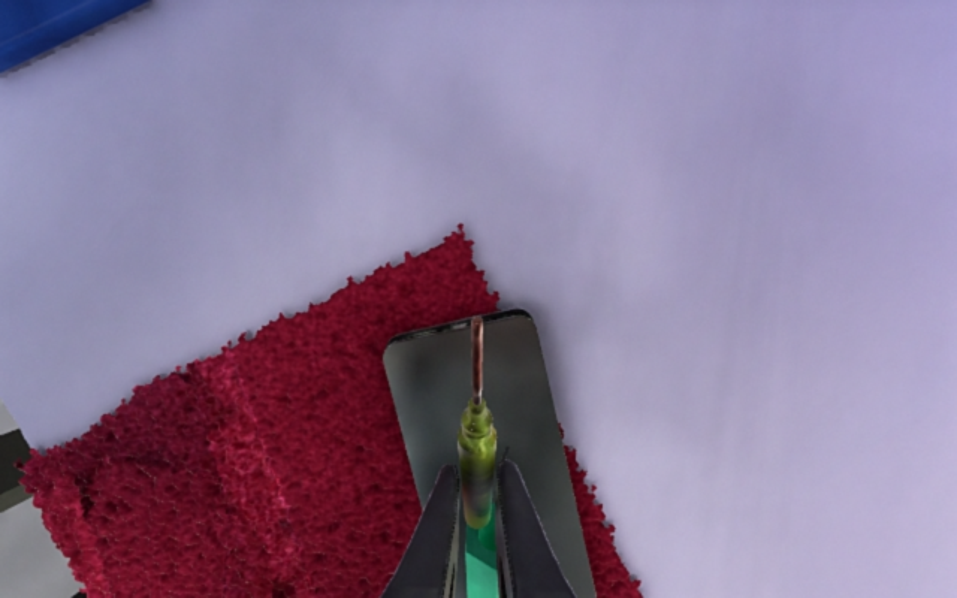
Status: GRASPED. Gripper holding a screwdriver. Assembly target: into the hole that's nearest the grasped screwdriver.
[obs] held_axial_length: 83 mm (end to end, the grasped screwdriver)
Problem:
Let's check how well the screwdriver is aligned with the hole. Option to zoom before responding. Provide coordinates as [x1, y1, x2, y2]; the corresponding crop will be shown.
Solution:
[410, 410, 570, 570]
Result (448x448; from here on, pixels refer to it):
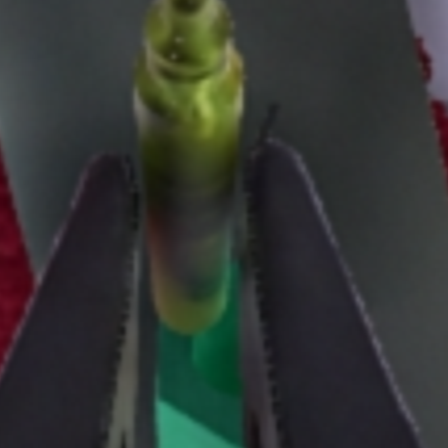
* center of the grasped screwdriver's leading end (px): (190, 295)
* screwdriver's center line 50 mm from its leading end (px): (188, 53)
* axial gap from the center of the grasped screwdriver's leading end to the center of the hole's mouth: 6.2 mm
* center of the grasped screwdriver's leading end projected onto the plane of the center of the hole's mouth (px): (191, 330)
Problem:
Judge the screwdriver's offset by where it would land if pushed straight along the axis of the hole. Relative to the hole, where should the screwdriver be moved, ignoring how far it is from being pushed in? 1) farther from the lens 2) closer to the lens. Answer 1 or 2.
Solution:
2
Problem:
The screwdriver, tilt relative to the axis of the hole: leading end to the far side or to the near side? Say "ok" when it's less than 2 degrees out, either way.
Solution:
far side
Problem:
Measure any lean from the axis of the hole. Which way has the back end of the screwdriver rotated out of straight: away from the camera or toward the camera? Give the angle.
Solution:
Toward the camera, 14°
